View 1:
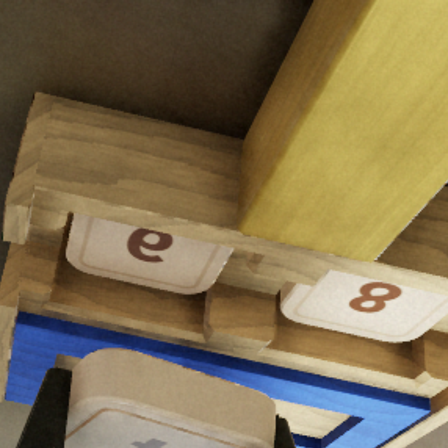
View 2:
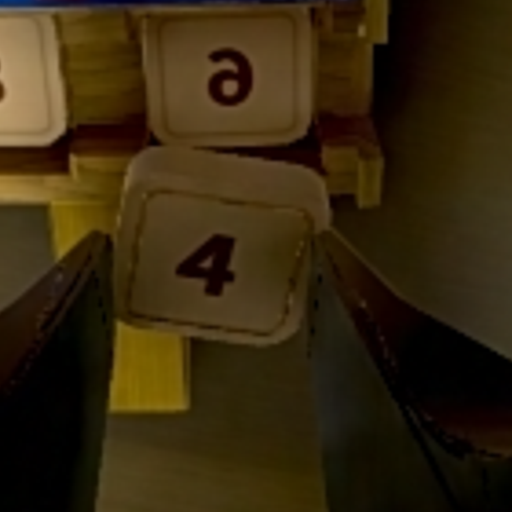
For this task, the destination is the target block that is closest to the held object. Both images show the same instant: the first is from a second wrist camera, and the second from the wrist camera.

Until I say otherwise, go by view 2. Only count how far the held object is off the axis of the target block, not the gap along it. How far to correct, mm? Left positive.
-2.6 mm
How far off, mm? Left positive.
2.6 mm
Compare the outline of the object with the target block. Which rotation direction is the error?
Clockwise
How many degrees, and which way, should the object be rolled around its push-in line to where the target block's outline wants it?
13° counterclockwise.
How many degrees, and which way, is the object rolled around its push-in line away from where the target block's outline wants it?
13° clockwise.
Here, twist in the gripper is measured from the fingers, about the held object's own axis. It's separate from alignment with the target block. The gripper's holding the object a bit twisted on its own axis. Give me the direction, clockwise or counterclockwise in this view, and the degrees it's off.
Clockwise, 12°
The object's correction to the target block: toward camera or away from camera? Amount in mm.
Toward camera, 8.4 mm.
